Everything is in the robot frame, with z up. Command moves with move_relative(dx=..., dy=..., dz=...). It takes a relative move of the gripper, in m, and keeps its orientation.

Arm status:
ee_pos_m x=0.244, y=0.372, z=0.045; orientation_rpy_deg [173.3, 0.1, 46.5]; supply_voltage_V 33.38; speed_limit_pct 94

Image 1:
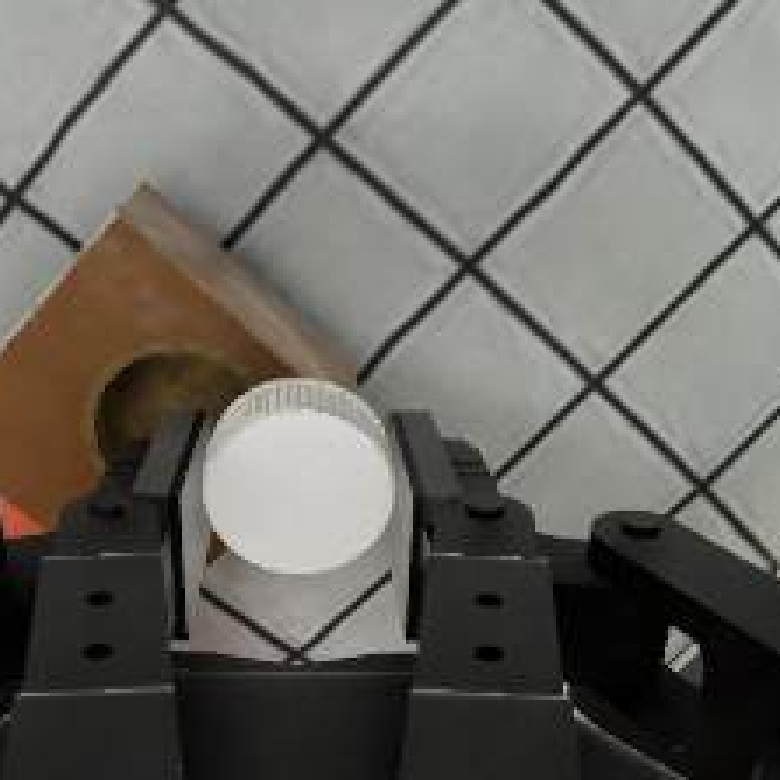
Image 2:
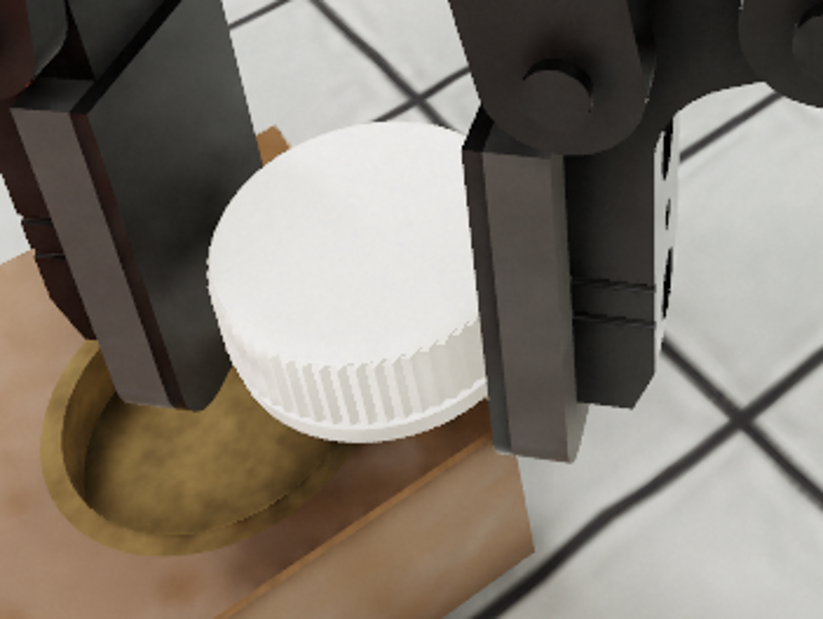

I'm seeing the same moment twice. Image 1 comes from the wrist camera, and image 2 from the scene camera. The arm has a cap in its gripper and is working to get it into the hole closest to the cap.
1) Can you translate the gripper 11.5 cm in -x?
move_relative(dx=-0.115, dy=0.000, dz=0.000)
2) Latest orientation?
[173.3, 0.1, 46.5]
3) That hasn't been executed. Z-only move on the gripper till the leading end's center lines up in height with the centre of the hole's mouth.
move_relative(dx=0.000, dy=0.000, dz=-0.015)
